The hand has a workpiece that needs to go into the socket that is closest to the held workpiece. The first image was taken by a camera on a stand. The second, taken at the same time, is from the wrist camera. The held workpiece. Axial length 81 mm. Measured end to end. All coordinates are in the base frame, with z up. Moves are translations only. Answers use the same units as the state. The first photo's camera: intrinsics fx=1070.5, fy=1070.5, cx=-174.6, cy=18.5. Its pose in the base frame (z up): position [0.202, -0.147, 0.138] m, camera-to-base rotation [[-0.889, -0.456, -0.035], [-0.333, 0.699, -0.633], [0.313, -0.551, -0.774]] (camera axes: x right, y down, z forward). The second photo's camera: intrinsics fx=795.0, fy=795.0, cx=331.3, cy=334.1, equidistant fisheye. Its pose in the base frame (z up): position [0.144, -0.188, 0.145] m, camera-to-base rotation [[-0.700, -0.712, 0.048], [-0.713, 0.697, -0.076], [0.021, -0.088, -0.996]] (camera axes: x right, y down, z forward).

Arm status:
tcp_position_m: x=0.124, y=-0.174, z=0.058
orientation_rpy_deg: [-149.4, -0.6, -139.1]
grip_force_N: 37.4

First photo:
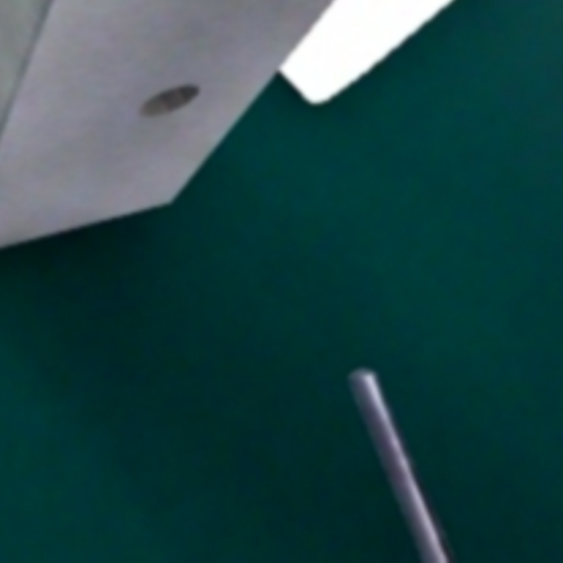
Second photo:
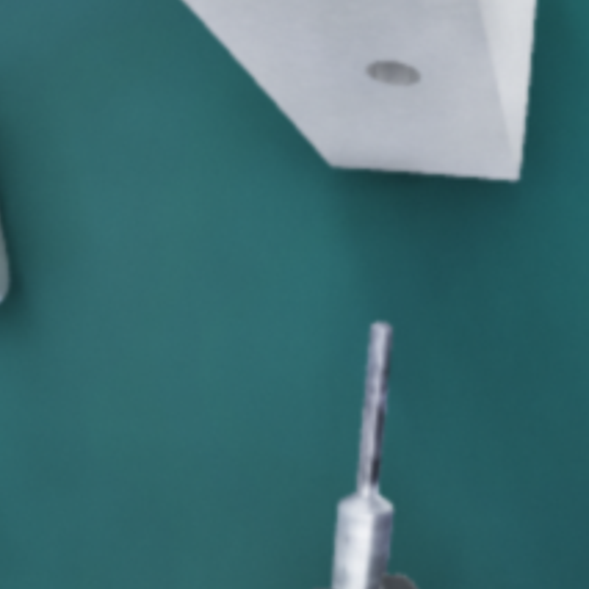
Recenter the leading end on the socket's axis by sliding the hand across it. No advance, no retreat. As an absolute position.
x=0.126, y=-0.172, z=0.054
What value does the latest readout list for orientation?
[-149.4, -0.6, -139.1]
